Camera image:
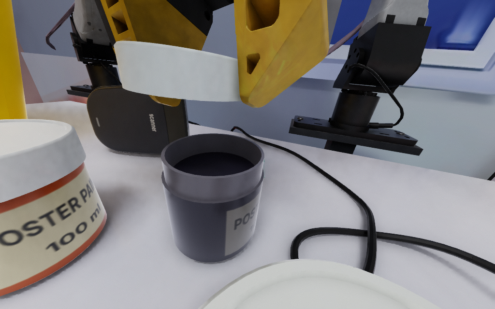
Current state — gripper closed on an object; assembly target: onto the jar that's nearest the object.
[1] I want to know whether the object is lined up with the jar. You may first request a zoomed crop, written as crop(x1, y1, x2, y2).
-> crop(100, 0, 320, 220)
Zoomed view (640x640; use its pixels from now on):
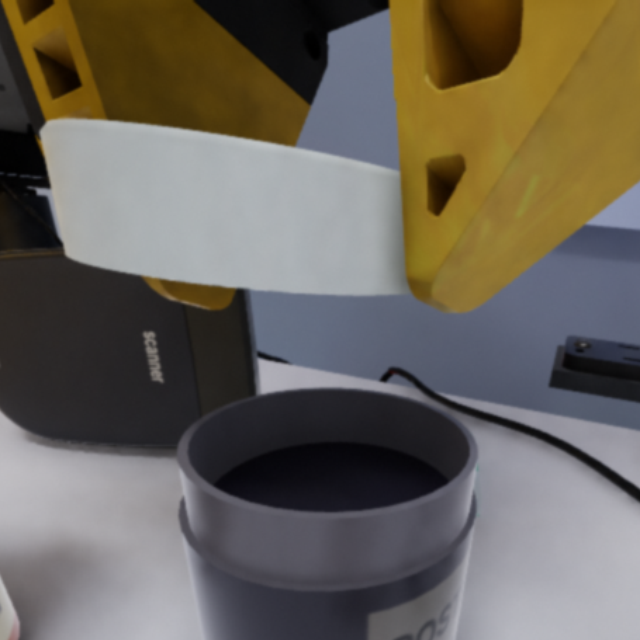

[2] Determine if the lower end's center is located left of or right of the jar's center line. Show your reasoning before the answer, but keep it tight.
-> Lower end at [271, 271], jar at [336, 435]
Gap along the axis ≈ 24.2 mm
Pushed straight on, it lands at [279, 405]
Its miss has a component of 56.3 px left
Scale that way ≈ 5.7 px/mm
Offset = 56.3 / 5.7 = 9.9 mm
=> Left

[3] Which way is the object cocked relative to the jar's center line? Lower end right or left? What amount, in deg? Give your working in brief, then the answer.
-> Lower end at [271, 271]
10 mm back along its center line: [268, 204]
If it were straight, that would be at [266, 203]
The difference has a component of 1.7 px right
At about 6.72 px/mm, that's 1.7 / 6.72 = 0.3 mm
Its top leans asin(0.3 / 10) = 2° that way, so its lower end points left
=> 2° left

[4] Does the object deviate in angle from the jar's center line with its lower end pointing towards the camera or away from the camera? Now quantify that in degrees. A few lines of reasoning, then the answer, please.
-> If it were straight, the object would be seen about 84° from end-on
It's seen about 85° from end-on
Its top leans 85 - 84 = 1° away from the camera, so its lower end points towards the camera
=> 1° towards

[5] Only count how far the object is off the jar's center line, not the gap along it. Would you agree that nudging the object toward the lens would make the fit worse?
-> No

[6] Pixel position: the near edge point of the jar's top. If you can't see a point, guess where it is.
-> [350, 518]

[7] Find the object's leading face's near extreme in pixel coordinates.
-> [258, 293]

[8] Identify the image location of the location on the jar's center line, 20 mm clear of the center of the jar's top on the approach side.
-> [336, 315]

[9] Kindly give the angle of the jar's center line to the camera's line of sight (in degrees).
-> 65

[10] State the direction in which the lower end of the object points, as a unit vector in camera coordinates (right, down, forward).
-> [-0.11, 0.90, 0.42]

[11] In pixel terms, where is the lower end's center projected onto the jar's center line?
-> [336, 286]
